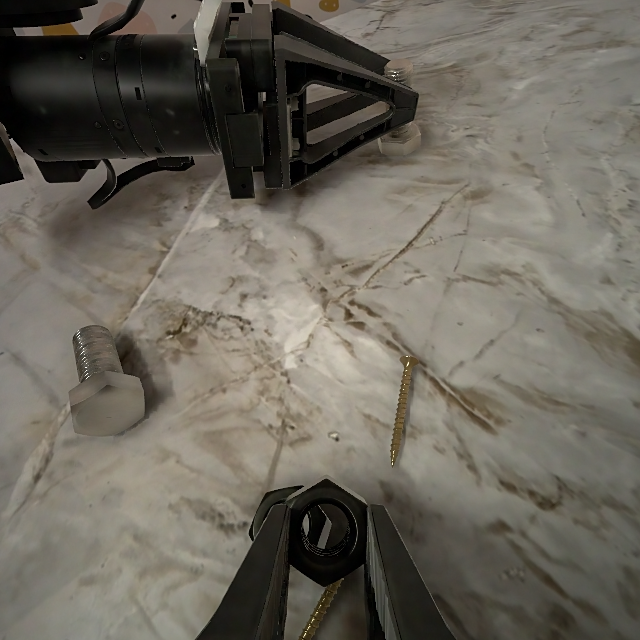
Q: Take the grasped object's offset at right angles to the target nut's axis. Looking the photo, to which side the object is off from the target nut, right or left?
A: Right

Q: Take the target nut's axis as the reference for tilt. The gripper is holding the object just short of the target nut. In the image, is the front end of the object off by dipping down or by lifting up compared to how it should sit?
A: up

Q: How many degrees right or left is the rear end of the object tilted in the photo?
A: 8° right.
